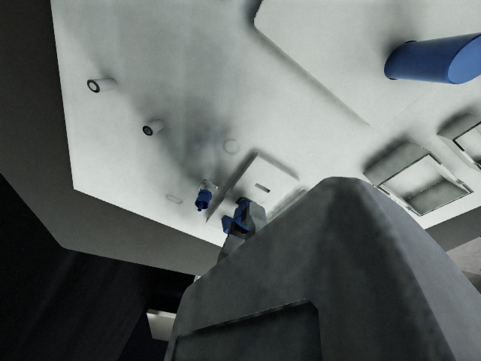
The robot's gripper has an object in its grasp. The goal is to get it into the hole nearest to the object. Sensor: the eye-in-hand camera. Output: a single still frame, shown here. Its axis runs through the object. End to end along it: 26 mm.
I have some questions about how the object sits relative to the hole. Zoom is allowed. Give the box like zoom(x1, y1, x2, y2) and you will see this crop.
zoom(200, 160, 300, 260)
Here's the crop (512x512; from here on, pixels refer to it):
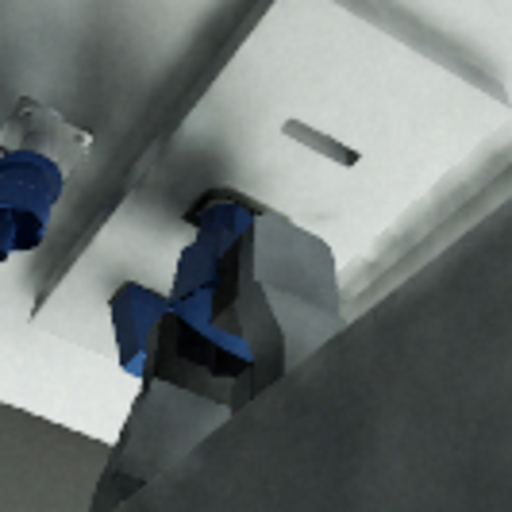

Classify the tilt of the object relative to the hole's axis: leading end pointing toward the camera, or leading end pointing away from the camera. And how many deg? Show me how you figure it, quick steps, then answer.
Leading end at (242, 229)
10 mm back along its center line: (237, 264)
If it were straight, that would be at (240, 264)
The difference has a component of 0.3 px toward the camera
At about 3.33 px/mm, that's 0.3 / 3.33 = 0.1 mm
Its back end leans asin(0.1 / 10) = 1° that way, so its leading end points away from the camera
So: Away, 1°

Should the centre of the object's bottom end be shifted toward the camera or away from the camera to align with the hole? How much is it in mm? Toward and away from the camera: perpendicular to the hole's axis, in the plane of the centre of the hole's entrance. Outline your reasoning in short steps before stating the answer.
Leading end at (242, 229), hole at (242, 221)
Gap along the axis ≈ 2.2 mm
Pushed straight in, it lands at (242, 221)
Its miss has a component of 0.2 px toward the camera
Scale that way ≈ 3.29 px/mm
Offset = 0.2 / 3.29 = 0.1 mm
So: Away, 0.1 mm

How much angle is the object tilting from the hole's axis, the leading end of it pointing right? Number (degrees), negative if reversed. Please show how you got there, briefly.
Leading end at (242, 229)
10 mm back along its center line: (237, 264)
If it were straight, that would be at (240, 264)
The difference has a component of 2.7 px left
At about 4.92 px/mm, that's 2.7 / 4.92 = 0.5 mm
Its back end leans asin(0.5 / 10) = 3° that way, so its leading end points right
So: 3
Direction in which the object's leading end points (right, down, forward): [0.14, -0.58, 0.80]
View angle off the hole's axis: 45°
